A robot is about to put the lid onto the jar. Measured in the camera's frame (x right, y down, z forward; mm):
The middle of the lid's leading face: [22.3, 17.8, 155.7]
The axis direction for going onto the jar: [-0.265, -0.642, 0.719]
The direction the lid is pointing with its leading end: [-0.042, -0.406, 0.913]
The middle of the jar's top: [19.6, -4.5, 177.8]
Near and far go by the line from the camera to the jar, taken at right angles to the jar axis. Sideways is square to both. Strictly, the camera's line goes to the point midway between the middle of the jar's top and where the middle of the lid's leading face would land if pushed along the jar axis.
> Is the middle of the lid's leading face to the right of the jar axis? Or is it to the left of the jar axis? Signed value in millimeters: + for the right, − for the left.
-6
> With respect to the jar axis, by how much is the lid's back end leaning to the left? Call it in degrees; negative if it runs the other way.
3.9
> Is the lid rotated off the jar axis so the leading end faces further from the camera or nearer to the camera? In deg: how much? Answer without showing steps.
21.4° further
